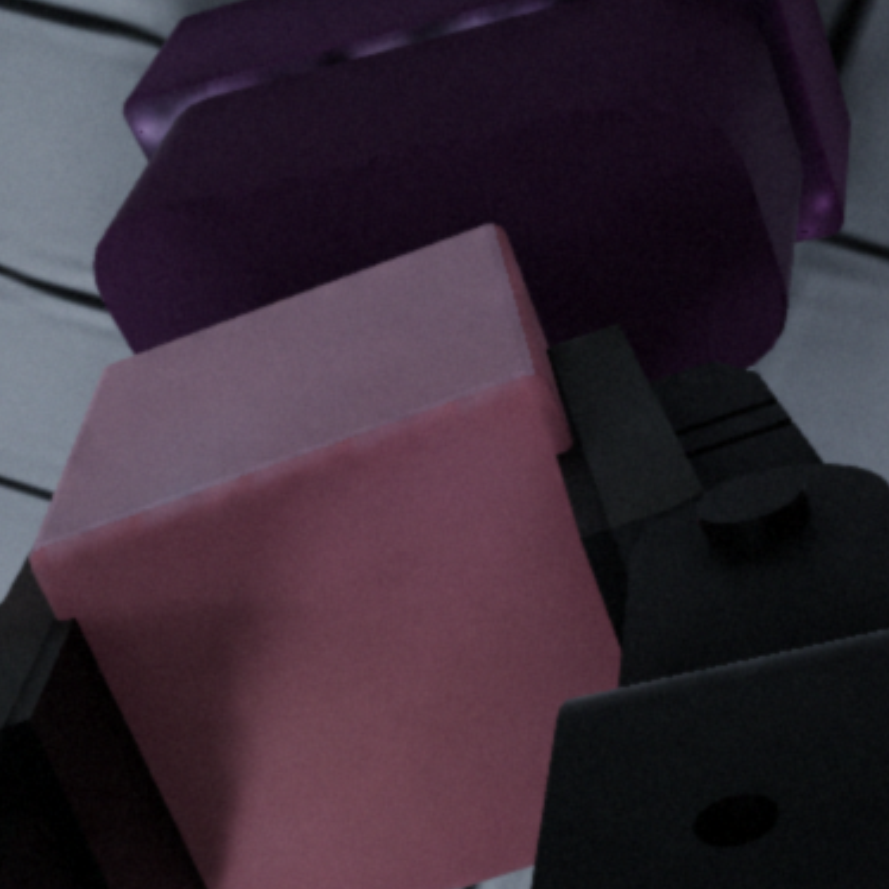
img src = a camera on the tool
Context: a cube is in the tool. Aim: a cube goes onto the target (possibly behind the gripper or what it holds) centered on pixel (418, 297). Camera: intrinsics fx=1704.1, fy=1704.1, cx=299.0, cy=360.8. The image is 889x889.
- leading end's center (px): (370, 471)
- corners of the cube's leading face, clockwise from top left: (97, 365), (499, 215), (633, 574), (254, 700)
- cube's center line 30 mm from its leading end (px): (373, 667)
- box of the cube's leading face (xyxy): [97, 215, 633, 700]
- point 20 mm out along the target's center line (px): (360, 454)
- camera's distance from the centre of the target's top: 14.6 cm
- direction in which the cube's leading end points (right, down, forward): [0.03, -0.35, 0.94]
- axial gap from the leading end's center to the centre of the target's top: 19 mm
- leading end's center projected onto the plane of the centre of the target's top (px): (422, 326)
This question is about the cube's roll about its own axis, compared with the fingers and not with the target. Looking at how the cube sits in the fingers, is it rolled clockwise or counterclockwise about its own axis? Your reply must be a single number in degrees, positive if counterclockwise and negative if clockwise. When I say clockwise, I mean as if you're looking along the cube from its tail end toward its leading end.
1
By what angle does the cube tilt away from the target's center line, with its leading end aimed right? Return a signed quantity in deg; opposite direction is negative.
-8
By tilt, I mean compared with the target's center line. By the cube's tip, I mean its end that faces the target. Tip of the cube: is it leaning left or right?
Left.
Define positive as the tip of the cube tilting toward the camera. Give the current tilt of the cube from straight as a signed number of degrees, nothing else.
-23
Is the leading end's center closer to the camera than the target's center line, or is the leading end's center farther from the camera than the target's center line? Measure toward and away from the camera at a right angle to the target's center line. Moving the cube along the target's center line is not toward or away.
farther
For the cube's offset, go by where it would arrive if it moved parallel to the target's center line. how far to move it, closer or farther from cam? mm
closer, 3 mm
